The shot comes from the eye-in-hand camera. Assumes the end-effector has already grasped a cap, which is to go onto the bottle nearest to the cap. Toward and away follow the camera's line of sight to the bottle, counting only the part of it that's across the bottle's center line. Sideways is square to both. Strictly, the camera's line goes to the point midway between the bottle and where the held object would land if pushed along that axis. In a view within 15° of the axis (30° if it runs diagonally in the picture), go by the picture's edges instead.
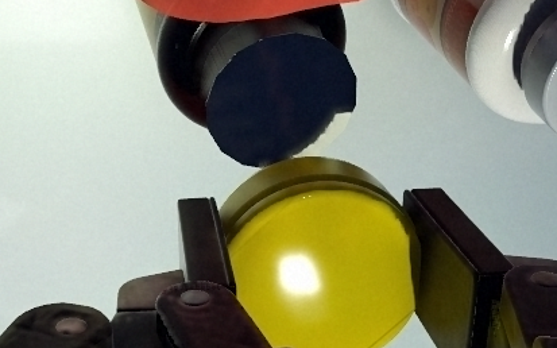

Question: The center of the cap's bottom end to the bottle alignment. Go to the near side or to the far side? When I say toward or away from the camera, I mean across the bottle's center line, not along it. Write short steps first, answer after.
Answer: Leading end at (304, 248), bottle at (282, 104)
Gap along the axis ≈ 38.4 mm
Pushed straight on, it lands at (257, 146)
Its miss has a component of 26.2 px to the far side
Scale that way ≈ 3.49 px/mm
Offset = 26.2 / 3.49 = 7.5 mm
So: Near side

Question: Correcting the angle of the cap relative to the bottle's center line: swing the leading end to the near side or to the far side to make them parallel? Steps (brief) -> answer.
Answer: If it were straight, the cap would be seen about 43° from end-on
It's seen about 30° from end-on
Its tail end leans 43 - 30 = 13° to the near side, so its leading end points to the far side
So: Near side
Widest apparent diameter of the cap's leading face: 199 px
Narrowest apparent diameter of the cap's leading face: 172 px
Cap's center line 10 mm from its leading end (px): (315, 272)
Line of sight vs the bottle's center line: 34 deg
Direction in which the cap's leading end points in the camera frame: [-0.03, -0.38, 0.92]
